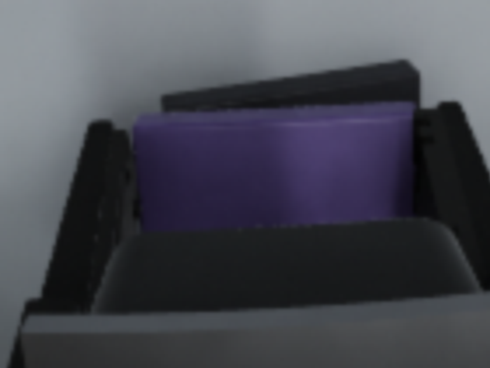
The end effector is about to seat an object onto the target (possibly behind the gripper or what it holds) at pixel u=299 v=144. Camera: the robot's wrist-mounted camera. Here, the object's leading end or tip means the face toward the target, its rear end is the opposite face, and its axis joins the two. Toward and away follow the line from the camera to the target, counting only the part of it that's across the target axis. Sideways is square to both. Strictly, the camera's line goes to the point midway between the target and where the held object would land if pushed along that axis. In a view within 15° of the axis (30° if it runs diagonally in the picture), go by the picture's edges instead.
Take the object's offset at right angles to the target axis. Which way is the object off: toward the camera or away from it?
Toward the camera, 2.1 mm.

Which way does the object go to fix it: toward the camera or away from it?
Away from the camera, 2.1 mm.

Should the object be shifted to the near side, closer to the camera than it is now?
No

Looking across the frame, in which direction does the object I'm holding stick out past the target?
To the left.

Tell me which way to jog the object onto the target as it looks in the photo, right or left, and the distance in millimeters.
Right, 4.6 millimeters

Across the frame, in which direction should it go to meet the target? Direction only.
right

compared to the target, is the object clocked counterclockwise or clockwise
clockwise

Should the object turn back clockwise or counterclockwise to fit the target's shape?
counterclockwise

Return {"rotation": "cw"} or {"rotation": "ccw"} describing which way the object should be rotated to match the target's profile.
{"rotation": "ccw"}

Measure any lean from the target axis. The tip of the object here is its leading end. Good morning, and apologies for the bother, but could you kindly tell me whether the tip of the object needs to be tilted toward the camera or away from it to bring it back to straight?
Toward

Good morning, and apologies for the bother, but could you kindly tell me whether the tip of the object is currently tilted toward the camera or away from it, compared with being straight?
Away

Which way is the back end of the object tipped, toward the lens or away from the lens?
Toward the lens

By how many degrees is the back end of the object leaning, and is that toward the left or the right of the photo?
7°, toward the left.

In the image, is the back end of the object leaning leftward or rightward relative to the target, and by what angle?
Leftward, 7°

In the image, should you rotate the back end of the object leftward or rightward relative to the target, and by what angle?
Rightward, 7°
